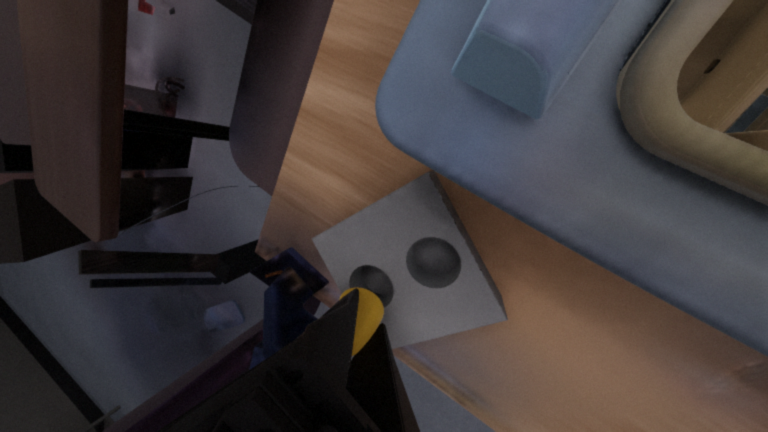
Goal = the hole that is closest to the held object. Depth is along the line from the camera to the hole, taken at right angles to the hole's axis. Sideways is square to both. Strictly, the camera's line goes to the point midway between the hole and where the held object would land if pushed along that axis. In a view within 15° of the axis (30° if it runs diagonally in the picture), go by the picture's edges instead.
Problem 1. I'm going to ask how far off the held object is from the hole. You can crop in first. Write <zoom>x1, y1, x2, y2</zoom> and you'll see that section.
<zoom>290, 230, 420, 360</zoom>
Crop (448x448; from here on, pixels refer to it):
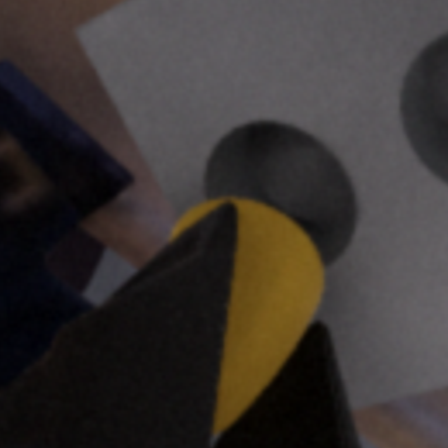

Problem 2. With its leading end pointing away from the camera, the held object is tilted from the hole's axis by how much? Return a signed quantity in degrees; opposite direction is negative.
-1

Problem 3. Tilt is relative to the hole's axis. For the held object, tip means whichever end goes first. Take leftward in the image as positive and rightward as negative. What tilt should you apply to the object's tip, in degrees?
-10°

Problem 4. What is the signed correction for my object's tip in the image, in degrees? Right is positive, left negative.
10°

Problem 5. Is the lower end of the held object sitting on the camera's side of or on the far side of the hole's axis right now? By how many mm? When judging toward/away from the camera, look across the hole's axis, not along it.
11.9 mm to the far side

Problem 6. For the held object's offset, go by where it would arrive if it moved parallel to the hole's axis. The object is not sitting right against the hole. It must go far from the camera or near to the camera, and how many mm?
Near to the camera, by 11.9 mm.
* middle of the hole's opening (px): (278, 198)
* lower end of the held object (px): (245, 264)
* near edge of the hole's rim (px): (321, 142)
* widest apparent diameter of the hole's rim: 167 px
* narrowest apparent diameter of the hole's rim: 136 px
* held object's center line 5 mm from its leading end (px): (238, 282)
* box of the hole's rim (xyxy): [204, 121, 357, 274]
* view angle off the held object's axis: 44°
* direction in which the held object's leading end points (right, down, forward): [0.21, -0.32, 0.93]
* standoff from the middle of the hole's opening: 7.4 mm
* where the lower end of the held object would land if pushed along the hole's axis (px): (260, 244)
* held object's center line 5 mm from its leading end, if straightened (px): (235, 278)
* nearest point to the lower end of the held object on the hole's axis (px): (263, 217)
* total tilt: 10°
